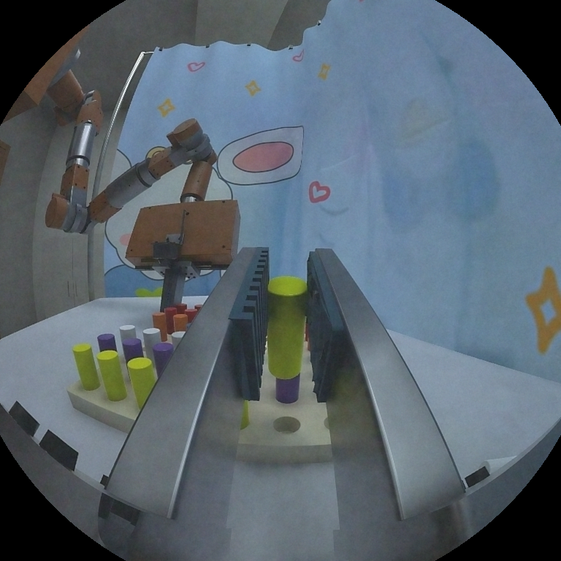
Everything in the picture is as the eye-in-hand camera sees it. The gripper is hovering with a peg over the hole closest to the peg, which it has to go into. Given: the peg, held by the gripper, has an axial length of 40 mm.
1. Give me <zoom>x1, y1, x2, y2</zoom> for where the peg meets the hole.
<zoom>150, 280, 370, 500</zoom>
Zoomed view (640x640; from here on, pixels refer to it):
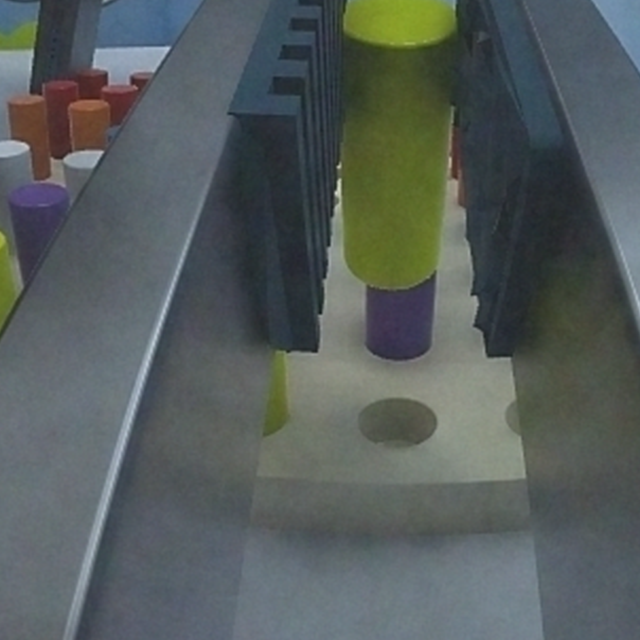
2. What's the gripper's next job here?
Tilt the peg's tail end 21° away from the camera, pivoting on its leading end. Move the peg 2 mm right and 3 mm away from the camera. Then guide it straight in.
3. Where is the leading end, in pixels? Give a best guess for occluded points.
(392, 254)
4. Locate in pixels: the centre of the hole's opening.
(397, 420)
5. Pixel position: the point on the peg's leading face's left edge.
(343, 252)
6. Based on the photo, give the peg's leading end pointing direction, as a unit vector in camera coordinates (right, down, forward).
[-0.01, 0.90, 0.44]
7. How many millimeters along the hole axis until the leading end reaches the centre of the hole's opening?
37 mm
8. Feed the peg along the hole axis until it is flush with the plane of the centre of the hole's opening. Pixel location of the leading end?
(386, 431)
